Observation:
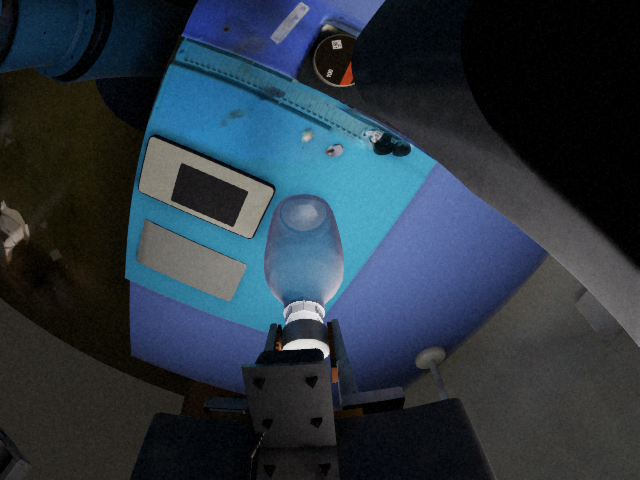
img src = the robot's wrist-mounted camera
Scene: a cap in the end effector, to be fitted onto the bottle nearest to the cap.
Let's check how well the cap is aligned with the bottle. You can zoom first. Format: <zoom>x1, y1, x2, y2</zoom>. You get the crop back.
<zoom>260, 280, 360, 380</zoom>
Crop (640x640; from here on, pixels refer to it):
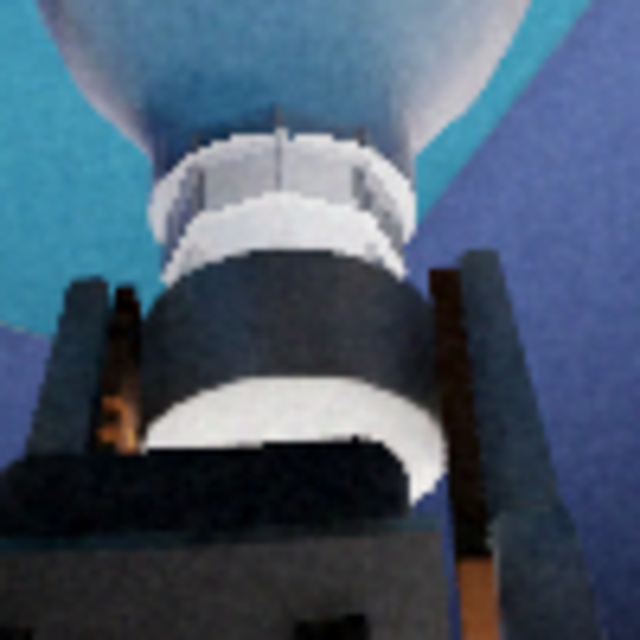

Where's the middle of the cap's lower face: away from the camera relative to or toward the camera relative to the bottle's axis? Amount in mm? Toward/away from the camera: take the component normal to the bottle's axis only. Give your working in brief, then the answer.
Leading end at (289, 333), bottle at (284, 274)
Gap along the axis ≈ 5.0 mm
Pushed straight on, it lands at (289, 295)
Its miss has a component of 21.0 px away from the camera
Scale that way ≈ 6.22 px/mm
Offset = 21.0 / 6.22 = 3.4 mm
=> away, 3.4 mm

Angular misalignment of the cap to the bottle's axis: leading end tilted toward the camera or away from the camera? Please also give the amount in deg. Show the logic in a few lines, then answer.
Leading end at (289, 333)
10 mm back along its center line: (291, 414)
If it were straight, that would be at (291, 412)
The difference has a component of 1.9 px away from the camera
At about 5.93 px/mm, that's 1.9 / 5.93 = 0.3 mm
Its tail end leans asin(0.3 / 10) = 2° that way, so its leading end points toward the camera
=> toward, 2°

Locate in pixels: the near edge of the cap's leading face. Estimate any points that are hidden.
(288, 239)

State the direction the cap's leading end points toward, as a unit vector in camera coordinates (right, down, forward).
[-0.05, -0.56, 0.82]

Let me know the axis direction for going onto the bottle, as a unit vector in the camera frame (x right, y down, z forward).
[-0.05, -0.54, 0.84]

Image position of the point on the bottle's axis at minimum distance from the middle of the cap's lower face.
(284, 312)
